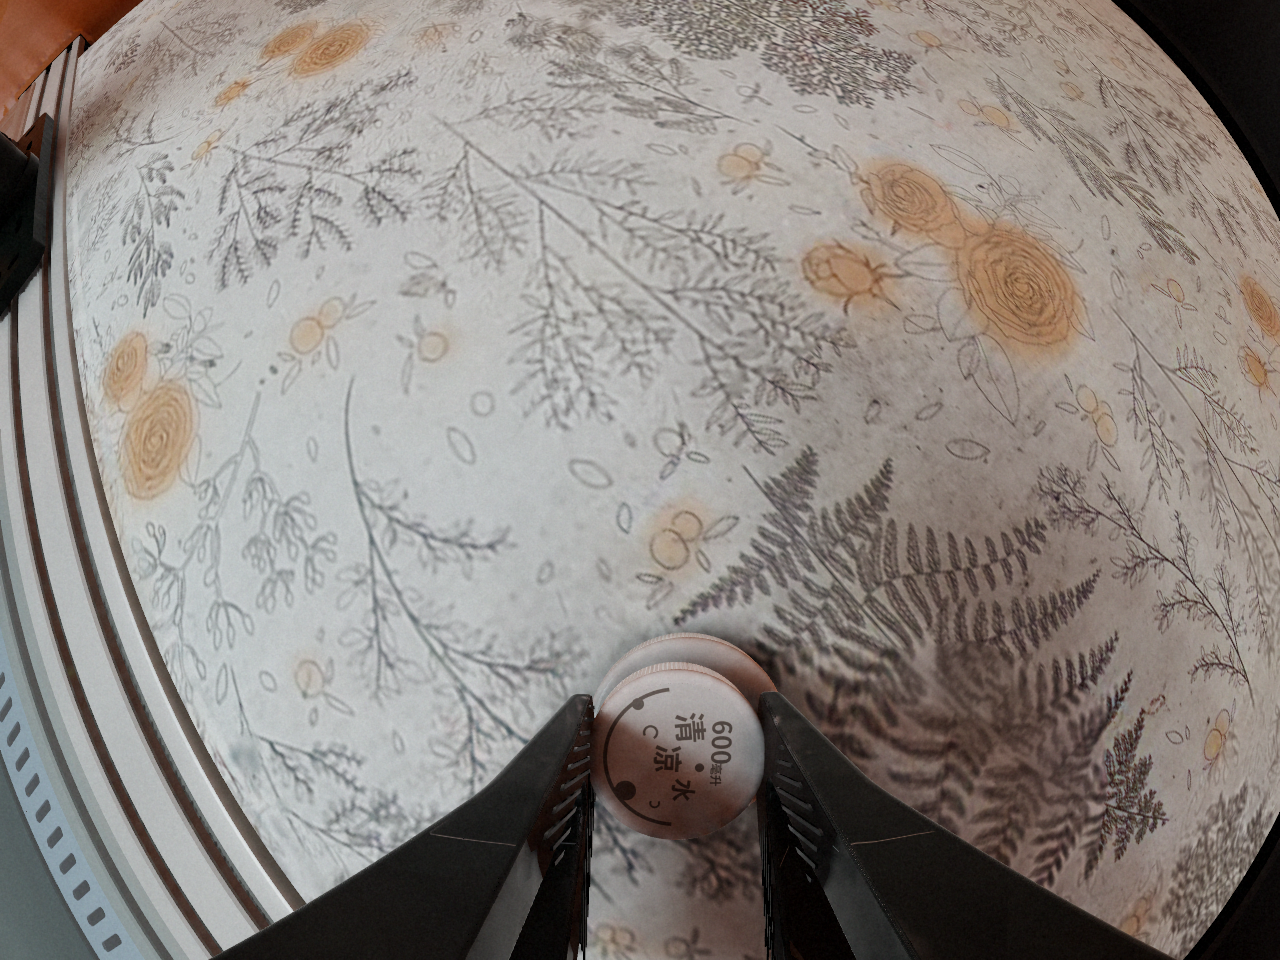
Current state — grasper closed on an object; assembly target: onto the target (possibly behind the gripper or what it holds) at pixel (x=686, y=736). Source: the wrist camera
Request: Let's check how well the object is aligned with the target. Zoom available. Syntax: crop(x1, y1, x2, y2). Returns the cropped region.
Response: crop(490, 510, 870, 890)
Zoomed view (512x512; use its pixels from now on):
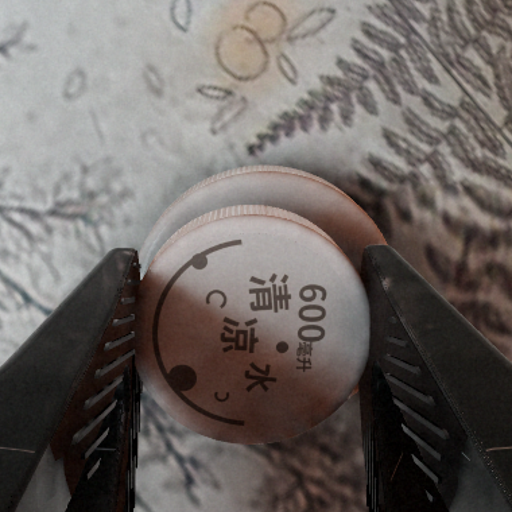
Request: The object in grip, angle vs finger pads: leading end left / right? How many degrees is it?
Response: 0°
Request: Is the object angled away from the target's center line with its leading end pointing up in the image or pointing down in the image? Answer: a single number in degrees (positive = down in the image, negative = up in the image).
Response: 2
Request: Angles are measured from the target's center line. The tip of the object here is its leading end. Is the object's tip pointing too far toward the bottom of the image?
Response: Yes
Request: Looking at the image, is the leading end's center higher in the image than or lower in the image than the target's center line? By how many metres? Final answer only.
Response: 0.0003 m higher
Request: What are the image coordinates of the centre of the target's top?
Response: x=265, y=305
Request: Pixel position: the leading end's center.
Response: x=249, y=311
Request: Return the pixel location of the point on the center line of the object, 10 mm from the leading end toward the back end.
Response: x=250, y=325
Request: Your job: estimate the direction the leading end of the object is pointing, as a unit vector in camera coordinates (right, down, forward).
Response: [0.04, 0.26, 0.96]
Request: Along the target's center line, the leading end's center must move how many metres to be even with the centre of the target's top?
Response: Hard to tell when looking along the axis: about 0.0000 to 0.0110 m. A side view would help.
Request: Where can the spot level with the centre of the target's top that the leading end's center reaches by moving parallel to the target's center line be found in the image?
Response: x=249, y=303
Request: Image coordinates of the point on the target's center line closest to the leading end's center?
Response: x=266, y=313
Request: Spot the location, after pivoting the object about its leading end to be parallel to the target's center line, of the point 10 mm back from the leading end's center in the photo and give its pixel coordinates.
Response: x=250, y=328
